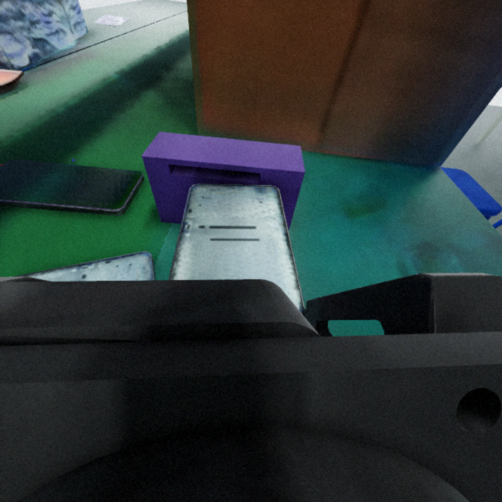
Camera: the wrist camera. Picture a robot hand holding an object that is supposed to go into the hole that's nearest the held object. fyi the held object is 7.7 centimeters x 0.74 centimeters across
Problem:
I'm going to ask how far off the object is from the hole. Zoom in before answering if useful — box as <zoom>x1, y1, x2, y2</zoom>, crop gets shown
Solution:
<zoom>110, 120, 360, 370</zoom>
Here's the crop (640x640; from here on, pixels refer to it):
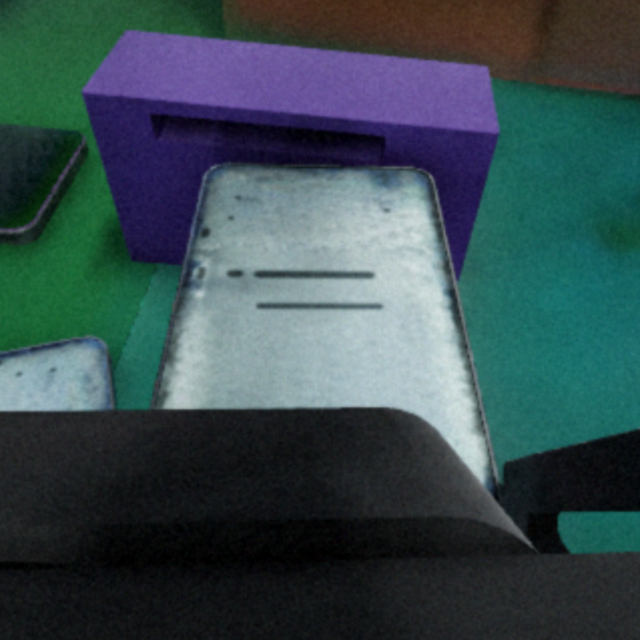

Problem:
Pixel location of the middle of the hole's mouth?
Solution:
(268, 138)

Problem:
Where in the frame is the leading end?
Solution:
(320, 173)

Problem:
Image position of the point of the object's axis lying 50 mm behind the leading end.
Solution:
(320, 271)

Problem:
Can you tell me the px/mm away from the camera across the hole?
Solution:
2.5

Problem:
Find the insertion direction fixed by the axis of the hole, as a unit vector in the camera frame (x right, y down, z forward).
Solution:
[0.06, -0.76, 0.65]

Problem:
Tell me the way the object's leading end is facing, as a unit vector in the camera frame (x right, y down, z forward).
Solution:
[-0.04, -0.75, 0.66]

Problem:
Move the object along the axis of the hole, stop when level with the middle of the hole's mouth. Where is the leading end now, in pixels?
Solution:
(322, 162)

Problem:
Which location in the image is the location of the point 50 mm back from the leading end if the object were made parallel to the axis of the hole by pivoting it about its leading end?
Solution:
(303, 273)

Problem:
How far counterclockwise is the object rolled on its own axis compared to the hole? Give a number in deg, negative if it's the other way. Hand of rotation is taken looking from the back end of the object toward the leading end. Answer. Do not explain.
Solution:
1.3

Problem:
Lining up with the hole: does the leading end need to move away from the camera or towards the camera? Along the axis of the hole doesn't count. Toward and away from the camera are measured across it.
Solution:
Towards

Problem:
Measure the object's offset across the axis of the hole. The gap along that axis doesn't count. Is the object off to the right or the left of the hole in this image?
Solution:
The right

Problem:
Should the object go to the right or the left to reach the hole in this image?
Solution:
The left

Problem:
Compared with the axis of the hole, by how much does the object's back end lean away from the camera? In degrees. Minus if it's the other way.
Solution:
-2.4

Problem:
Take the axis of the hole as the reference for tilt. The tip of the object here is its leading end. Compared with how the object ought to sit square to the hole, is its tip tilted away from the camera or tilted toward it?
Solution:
Away from the camera

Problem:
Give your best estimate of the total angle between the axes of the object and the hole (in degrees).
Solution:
5.8°
